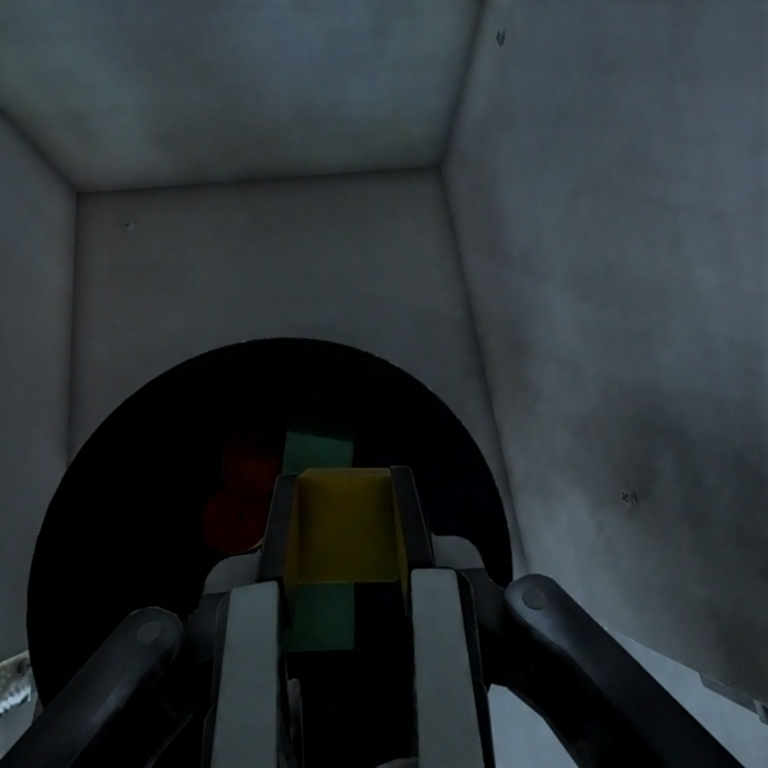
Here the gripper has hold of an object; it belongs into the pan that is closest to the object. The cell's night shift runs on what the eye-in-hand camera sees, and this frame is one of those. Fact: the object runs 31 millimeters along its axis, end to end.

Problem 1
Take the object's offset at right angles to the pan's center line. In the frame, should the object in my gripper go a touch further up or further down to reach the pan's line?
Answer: down
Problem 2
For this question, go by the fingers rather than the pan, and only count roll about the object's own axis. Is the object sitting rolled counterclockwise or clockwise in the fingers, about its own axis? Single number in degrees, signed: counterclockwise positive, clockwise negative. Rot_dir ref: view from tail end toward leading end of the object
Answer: -3.7
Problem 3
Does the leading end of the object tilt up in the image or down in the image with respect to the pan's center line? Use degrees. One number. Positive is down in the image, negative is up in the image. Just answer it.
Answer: -9.2
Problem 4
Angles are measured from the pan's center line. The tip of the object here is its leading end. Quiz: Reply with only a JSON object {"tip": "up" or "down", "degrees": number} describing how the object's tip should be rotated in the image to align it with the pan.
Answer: {"tip": "down", "degrees": 9.2}
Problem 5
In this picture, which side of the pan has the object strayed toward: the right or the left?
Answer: It has strayed toward the right.
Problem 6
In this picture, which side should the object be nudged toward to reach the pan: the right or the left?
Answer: It should be nudged toward the left.
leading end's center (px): [347, 510]
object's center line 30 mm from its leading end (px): [347, 528]
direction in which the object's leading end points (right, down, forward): [-0.08, 0.11, 0.99]
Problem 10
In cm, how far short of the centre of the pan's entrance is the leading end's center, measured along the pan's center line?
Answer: Hard to tell from nearly end-on: roughly 0.00 to 1.50 cm. A look from the side would help.
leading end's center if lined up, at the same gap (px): [278, 559]
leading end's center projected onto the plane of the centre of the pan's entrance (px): [347, 510]
